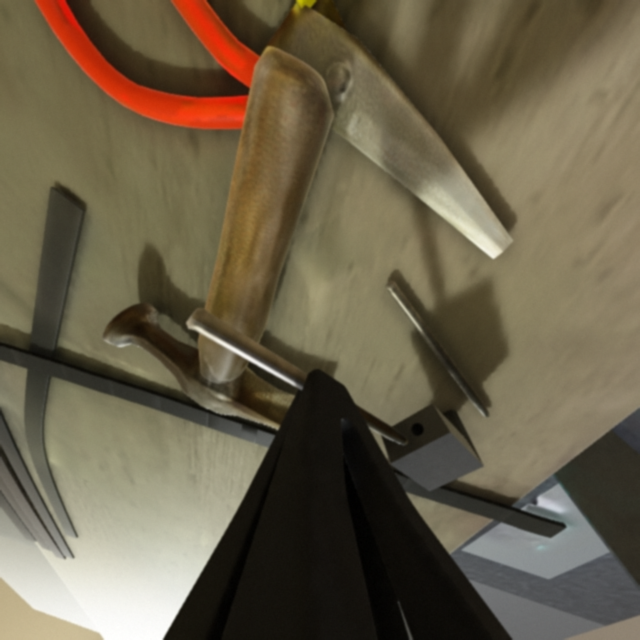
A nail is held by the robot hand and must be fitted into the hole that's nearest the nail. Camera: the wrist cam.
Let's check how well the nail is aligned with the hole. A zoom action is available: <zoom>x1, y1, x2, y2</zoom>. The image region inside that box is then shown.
<zoom>360, 390, 460, 490</zoom>
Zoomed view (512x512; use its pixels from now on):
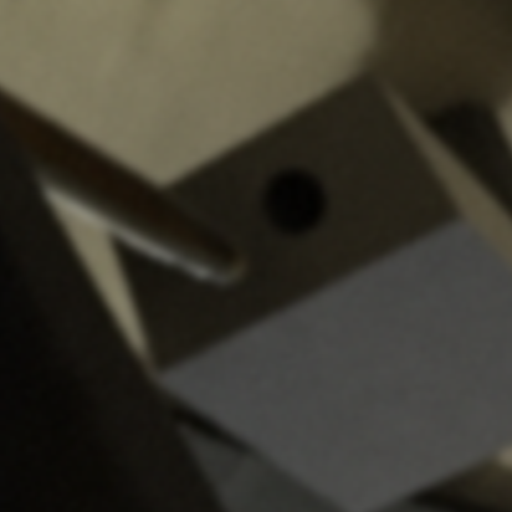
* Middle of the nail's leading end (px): [224, 260]
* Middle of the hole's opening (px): [293, 201]
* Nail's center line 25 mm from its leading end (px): [61, 163]
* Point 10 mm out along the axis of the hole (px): [234, 147]
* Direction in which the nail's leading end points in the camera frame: [0.66, 0.55, 0.50]
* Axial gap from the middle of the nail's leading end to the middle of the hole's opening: 1.0 mm
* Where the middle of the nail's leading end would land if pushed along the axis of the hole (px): [231, 265]
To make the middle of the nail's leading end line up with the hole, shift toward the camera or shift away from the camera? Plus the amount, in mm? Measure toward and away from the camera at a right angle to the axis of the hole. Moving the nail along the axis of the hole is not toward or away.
Toward, 1.1 mm
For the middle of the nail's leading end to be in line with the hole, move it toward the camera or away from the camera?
Toward
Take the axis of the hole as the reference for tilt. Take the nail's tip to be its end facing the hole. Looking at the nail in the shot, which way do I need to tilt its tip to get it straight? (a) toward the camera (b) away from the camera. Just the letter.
a
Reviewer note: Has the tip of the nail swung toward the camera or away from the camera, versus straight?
The tip has swung 5.4° away from the camera.
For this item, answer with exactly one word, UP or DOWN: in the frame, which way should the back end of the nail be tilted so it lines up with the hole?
UP
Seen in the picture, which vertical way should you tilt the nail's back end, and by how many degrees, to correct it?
Up, 4.3°
